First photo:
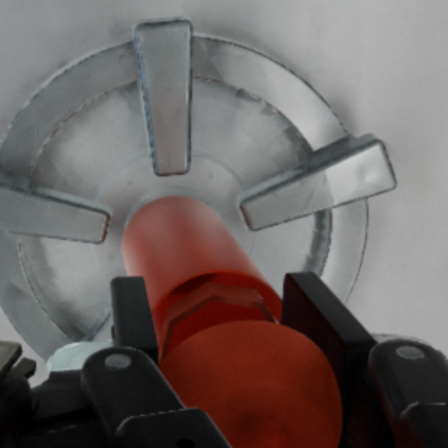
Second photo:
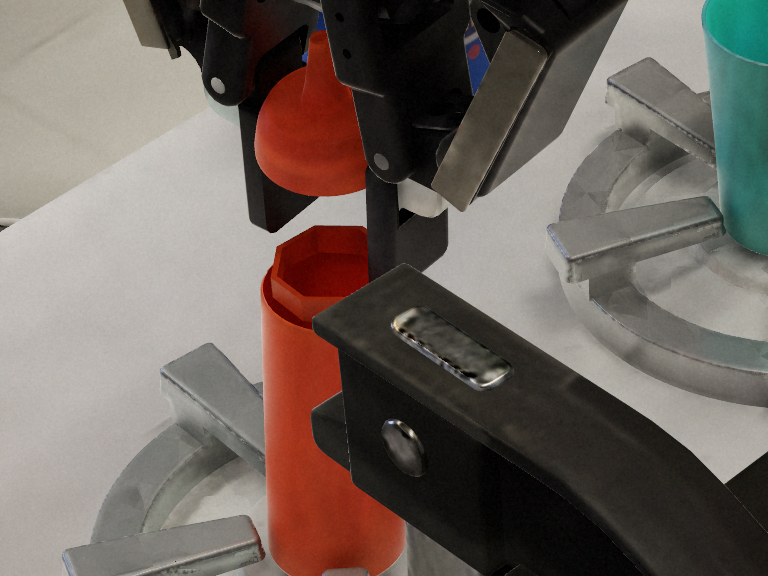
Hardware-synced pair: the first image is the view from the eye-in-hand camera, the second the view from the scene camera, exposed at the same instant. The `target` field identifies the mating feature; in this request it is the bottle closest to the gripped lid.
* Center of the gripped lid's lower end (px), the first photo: (240, 402)
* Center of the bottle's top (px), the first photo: (224, 354)
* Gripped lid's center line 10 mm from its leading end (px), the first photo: (251, 438)
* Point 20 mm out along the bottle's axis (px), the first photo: (240, 402)
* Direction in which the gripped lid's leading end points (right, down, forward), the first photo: [-0.03, -0.38, 0.92]
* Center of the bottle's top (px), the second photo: (332, 262)
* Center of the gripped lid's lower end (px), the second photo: (332, 143)
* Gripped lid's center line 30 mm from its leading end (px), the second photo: (315, 45)
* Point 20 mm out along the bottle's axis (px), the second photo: (325, 194)
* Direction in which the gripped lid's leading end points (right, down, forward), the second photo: [0.11, 0.69, 0.72]
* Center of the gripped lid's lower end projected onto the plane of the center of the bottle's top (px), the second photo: (342, 246)
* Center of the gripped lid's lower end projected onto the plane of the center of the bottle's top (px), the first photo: (216, 330)

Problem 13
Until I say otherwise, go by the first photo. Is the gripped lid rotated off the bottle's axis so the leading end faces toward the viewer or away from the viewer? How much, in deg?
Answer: Toward, 7°

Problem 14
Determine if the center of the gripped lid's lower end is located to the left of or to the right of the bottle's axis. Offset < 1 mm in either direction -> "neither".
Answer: neither

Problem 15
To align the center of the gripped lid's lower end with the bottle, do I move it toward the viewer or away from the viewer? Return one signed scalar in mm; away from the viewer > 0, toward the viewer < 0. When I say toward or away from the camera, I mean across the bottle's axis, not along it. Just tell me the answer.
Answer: +6.3

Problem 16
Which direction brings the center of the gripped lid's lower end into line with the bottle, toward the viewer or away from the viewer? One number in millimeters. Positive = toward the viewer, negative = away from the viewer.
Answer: -6.3

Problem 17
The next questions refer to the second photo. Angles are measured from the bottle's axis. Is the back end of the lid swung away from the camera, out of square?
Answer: No

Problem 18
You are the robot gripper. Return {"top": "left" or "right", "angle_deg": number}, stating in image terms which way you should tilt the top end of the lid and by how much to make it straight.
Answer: {"top": "right", "angle_deg": 3}

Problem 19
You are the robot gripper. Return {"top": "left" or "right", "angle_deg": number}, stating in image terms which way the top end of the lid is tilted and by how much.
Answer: {"top": "left", "angle_deg": 3}
